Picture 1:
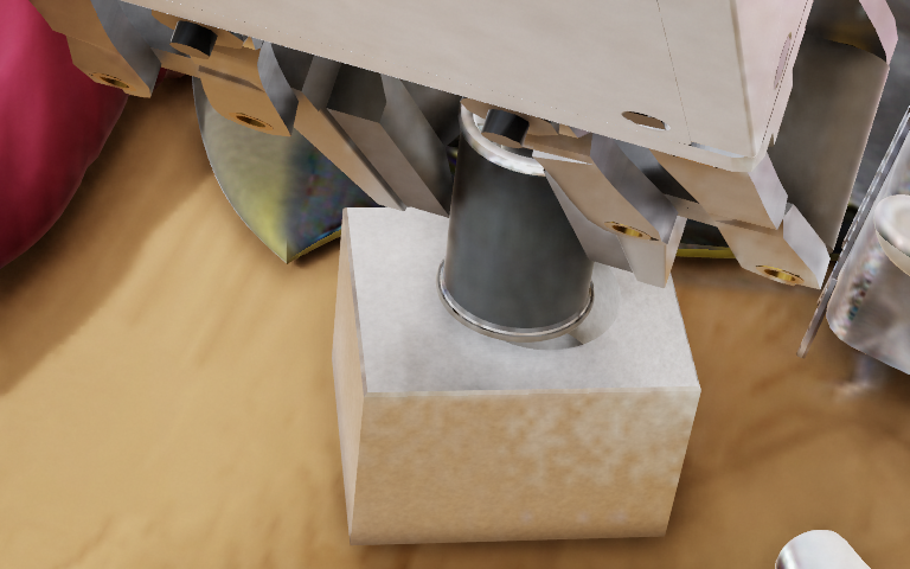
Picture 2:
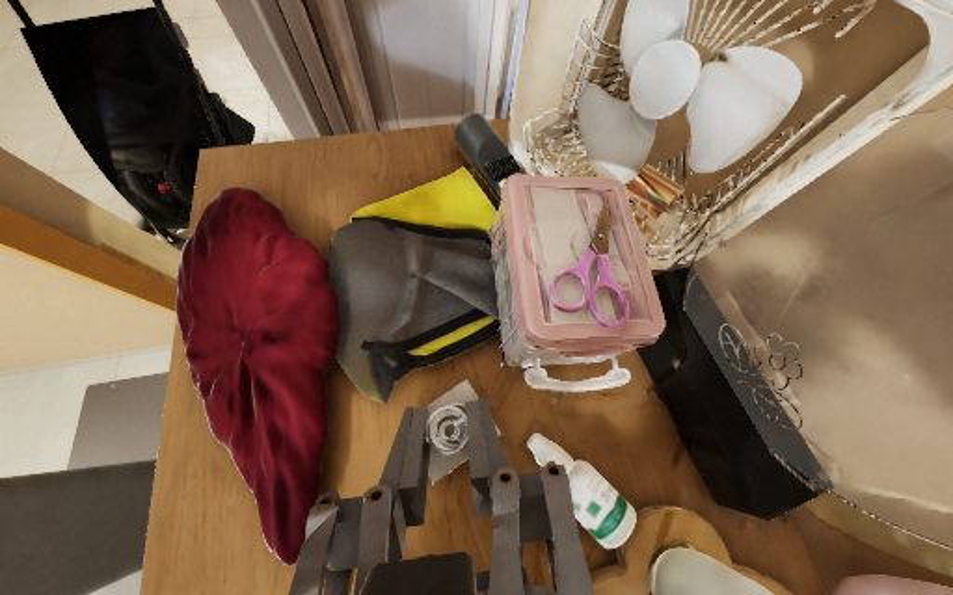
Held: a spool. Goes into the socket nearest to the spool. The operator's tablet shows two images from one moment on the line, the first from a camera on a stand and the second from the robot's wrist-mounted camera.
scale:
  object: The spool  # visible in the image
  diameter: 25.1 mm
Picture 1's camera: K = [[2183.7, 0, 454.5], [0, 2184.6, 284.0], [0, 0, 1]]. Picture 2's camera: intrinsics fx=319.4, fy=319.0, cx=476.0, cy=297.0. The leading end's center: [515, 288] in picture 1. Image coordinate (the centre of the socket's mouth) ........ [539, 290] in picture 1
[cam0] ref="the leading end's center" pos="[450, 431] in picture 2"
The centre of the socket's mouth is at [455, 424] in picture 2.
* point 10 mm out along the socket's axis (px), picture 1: [546, 244]
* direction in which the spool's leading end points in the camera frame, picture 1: [-0.10, 0.75, 0.65]
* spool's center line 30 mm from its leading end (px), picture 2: [447, 429]
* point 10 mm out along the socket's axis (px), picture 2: [454, 424]
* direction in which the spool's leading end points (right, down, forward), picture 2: [-0.02, 0.42, 0.91]
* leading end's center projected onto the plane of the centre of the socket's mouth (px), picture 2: [450, 431]
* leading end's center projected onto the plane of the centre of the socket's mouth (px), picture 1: [513, 300]
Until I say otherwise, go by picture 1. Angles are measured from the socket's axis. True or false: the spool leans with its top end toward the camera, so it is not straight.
False
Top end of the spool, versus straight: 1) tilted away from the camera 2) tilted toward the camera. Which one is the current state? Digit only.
1
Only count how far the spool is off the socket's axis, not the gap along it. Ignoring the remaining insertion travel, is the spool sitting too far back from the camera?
No.
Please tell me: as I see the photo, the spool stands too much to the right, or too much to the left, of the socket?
Too much to the left
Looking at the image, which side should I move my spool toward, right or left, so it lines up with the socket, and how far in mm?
Right, 4 mm
